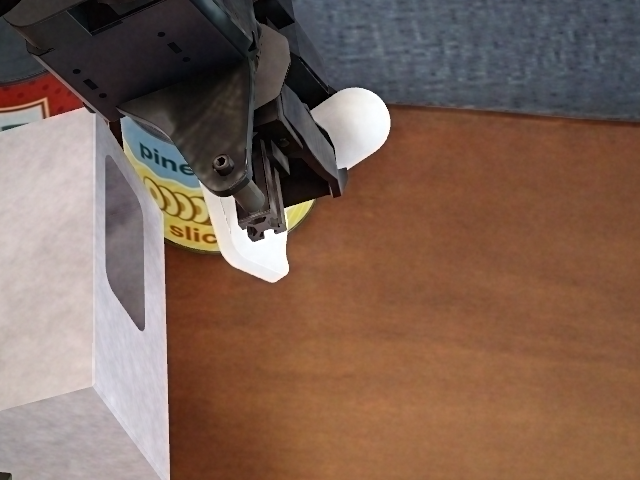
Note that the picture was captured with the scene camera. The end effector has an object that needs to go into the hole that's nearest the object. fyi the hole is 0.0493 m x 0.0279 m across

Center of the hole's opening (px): (125, 242)
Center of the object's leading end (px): (230, 207)
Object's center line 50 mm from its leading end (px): (365, 113)
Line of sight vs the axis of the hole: 73 deg
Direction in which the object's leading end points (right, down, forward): [-0.76, 0.51, 0.41]
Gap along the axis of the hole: 28.8 mm
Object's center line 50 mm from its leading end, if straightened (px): (397, 160)
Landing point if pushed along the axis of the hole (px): (136, 233)
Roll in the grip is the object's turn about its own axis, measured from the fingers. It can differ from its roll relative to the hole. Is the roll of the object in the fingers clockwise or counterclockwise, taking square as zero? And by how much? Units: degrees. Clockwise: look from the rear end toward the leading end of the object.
Counterclockwise, 8 deg
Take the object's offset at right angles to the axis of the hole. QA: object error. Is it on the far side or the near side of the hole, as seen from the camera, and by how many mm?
Far side, 13.3 mm
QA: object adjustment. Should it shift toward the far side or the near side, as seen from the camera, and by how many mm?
Near side, 13.3 mm
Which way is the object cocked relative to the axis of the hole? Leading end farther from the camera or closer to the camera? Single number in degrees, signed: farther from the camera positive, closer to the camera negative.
13
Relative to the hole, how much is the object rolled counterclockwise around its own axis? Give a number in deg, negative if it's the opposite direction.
13
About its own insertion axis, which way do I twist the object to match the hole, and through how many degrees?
Clockwise, through 13 degrees.
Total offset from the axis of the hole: 13.3 mm
